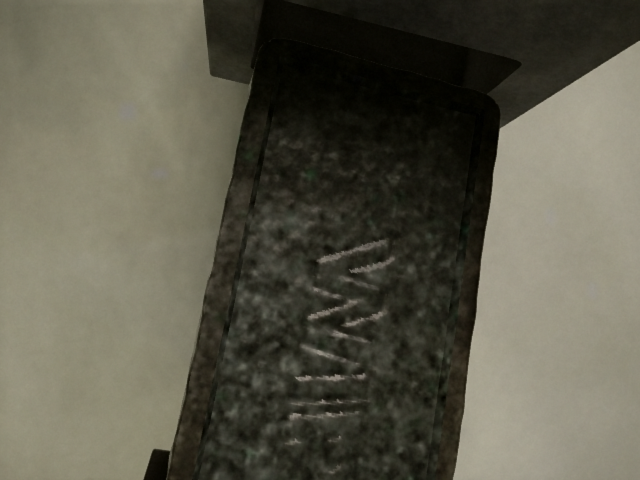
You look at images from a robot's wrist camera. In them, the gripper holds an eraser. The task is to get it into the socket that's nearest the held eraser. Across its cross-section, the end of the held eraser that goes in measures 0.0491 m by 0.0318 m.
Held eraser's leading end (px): (365, 94)
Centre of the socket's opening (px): (373, 66)
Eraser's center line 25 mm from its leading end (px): (346, 205)
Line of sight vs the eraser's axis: 65°
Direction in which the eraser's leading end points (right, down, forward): [0.17, -0.97, 0.17]

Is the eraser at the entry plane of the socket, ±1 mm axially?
No
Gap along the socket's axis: 4.2 mm
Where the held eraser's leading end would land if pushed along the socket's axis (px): (368, 75)

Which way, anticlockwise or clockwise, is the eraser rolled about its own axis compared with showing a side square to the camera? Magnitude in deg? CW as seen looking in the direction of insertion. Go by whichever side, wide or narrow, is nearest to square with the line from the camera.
12° clockwise

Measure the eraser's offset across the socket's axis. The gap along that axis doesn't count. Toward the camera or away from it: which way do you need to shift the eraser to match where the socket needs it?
Toward

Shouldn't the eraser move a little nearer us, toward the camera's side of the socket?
Yes

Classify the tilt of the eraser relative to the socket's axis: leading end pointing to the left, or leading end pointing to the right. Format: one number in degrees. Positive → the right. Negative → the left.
0

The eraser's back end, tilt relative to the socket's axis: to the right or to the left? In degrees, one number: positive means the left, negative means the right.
0

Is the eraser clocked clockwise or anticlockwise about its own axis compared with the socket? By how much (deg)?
3° clockwise

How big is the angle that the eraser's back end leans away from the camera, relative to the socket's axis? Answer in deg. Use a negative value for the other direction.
-3
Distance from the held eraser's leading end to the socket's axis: 5.0 mm
